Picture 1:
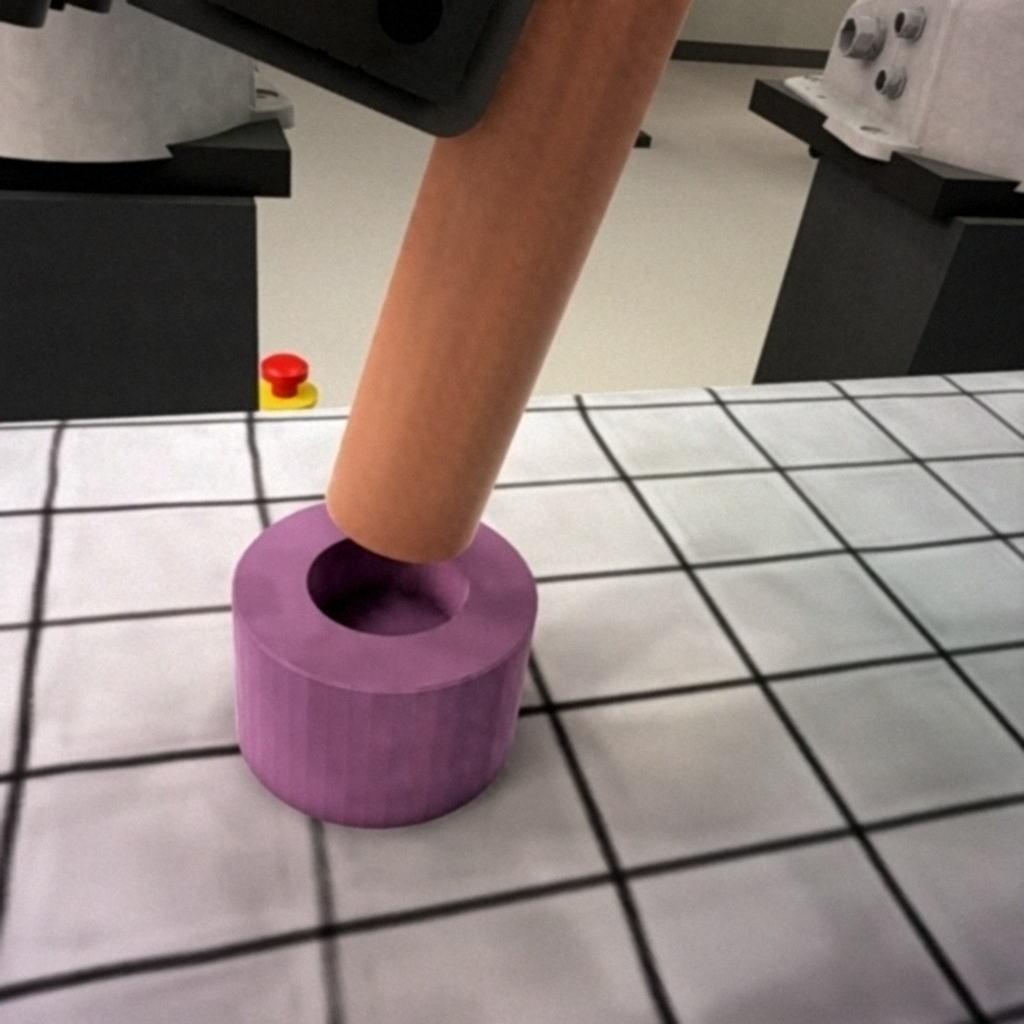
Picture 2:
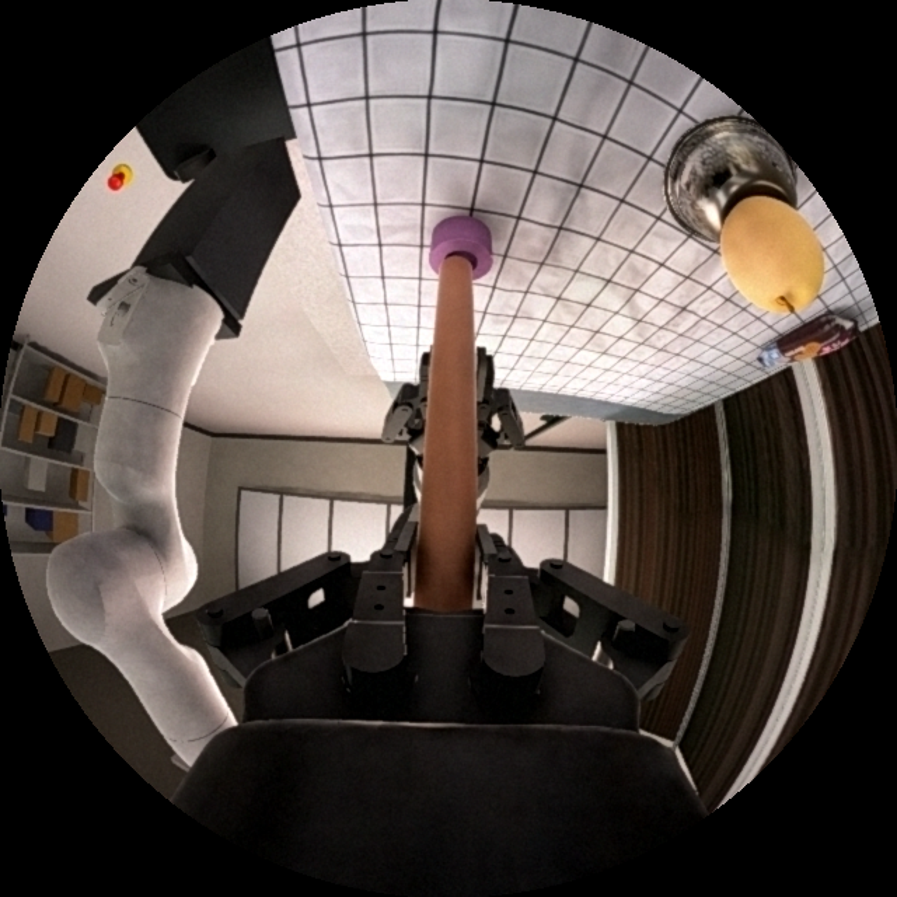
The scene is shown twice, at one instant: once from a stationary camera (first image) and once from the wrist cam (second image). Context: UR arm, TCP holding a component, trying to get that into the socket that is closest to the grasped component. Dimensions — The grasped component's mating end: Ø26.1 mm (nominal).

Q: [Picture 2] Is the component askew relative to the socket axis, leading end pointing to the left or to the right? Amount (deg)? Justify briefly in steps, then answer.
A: Leading end at (455, 268)
50 mm back along its center line: (454, 306)
If it were straight, that would be at (453, 317)
The difference has a component of 0.4 px to the right
At about 1.43 px/mm, that's 0.4 / 1.43 = 0.3 mm
Its back end leans asin(0.3 / 50) = 0° that way
Answer: 0 degrees

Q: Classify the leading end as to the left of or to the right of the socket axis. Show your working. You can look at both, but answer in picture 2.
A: Leading end at (455, 268), socket at (460, 262)
Gap along the axis ≈ 9.6 mm
Pushed straight in, it lands at (456, 260)
Its miss has a component of 4.7 px to the left
Scale that way ≈ 1.23 px/mm
Offset = 4.7 / 1.23 = 3.8 mm
Answer: Left

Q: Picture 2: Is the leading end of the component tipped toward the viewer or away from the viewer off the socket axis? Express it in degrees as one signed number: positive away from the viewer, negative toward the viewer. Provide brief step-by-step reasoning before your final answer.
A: If it were straight, the component would be seen about 46° from end-on
It's seen about 32° from end-on
Its back end leans 46 - 32 = 14° toward the viewer, so its leading end points away from the viewer
Answer: 14

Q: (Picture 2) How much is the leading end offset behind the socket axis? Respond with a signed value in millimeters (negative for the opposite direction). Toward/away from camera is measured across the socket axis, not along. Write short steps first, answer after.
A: Picture 2: leading end at (455, 268), socket at (460, 262)
Picture 1: leading end at (397, 521), socket at (388, 580)
Let g be the gap along the axis, d the offset away from picture 2's camera, and s the offset to the right in picture 2
s ≈ -3.8 mm
In picture 2 it looks 5.2 mm out along the axis: 0.7 g + 0.71 d + 0.01 s = 5.2
In picture 1 it looks 10.1 mm out along the axis: 0.77 g - 0.21 d - 0.6 s = 10.1
Solving: g = 9.6 mm, d = -2.1 mm
Answer: -2.1
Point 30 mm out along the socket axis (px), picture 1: (400, 431)
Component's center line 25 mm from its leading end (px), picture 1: (442, 393)
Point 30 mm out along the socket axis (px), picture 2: (459, 288)
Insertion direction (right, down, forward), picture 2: [0.04, -0.98, 0.19]
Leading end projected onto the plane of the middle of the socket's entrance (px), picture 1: (394, 565)

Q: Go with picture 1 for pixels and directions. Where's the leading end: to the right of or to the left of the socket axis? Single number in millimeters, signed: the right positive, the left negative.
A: 0.7

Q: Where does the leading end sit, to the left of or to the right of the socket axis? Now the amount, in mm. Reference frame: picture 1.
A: Right, 0.7 mm
